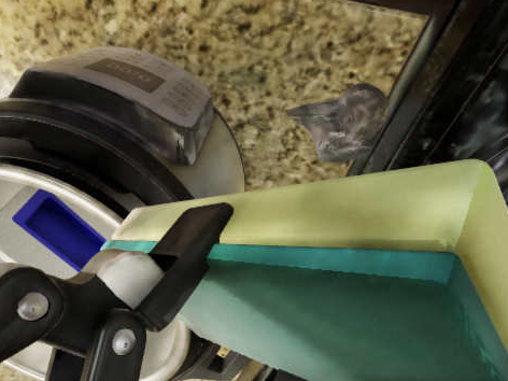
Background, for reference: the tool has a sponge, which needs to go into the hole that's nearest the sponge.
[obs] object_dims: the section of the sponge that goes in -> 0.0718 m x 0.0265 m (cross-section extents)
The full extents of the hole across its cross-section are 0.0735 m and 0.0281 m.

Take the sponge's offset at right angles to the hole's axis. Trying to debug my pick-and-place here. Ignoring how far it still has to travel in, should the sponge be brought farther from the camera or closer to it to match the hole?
Closer
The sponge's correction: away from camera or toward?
Toward the camera.
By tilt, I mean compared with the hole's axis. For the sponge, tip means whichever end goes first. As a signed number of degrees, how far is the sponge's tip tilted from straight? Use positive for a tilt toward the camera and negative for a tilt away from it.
-2°
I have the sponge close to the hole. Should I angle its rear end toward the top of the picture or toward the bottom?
Top
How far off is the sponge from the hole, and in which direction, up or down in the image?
22.4 mm down
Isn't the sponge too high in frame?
No
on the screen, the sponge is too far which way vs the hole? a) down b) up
a
